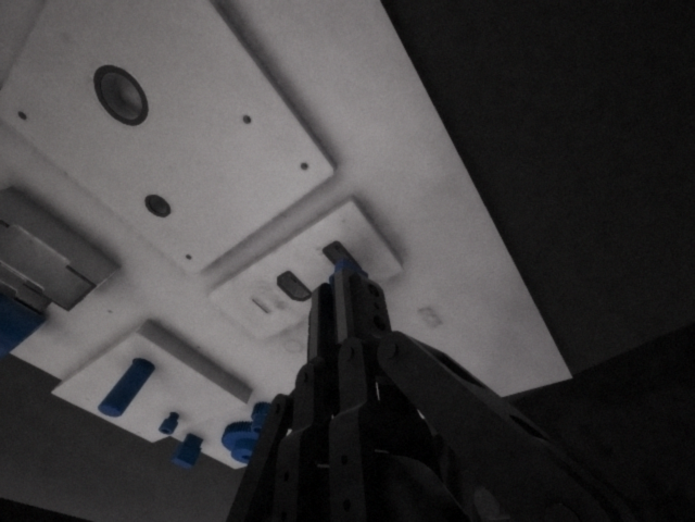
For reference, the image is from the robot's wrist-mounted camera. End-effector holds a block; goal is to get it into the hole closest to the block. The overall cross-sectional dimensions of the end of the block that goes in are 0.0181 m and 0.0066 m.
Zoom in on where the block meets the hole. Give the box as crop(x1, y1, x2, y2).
crop(300, 210, 410, 320)
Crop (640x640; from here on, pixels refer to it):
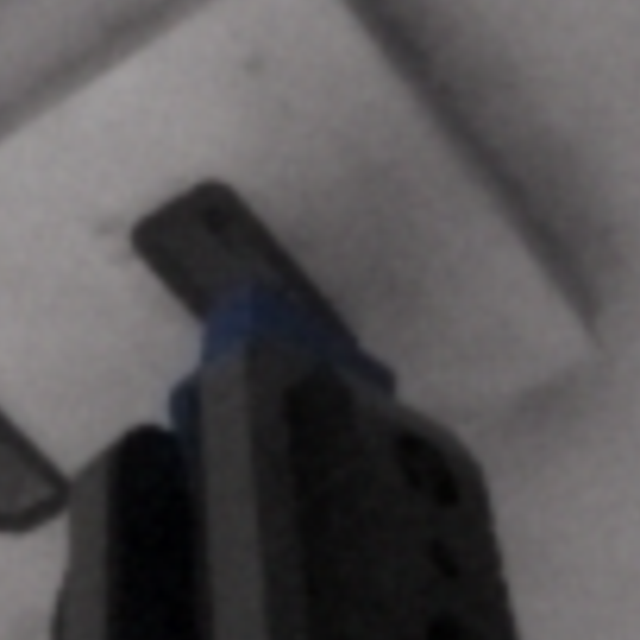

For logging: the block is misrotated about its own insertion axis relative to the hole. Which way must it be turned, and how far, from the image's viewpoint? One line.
clockwise 12 degrees

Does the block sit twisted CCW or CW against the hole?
It sits twisted 12° CCW.

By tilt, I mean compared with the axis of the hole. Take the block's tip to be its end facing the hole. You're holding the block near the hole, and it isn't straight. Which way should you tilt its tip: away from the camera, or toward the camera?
away

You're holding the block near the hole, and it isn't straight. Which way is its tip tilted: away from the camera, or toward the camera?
toward

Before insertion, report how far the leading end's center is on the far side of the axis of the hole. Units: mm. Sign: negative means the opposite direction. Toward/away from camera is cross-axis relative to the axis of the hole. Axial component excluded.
-0.7

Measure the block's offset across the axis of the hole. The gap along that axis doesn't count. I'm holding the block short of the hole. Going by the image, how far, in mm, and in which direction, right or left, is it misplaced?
6.0 mm, right

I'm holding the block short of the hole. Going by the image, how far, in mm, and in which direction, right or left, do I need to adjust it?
6.0 mm, left

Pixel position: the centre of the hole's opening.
x=246, y=292

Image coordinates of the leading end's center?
x=303, y=342

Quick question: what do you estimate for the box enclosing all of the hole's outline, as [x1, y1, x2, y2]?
[151, 200, 337, 378]

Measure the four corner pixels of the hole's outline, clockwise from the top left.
x=151, y=238, x=215, y=200, x=337, y=344, x=274, y=378

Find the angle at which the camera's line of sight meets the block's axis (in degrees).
43°

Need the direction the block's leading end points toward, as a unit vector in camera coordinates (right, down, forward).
[0.06, -0.66, 0.75]

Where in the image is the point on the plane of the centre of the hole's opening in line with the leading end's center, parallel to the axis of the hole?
x=308, y=294

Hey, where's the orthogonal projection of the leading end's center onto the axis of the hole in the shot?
x=238, y=340
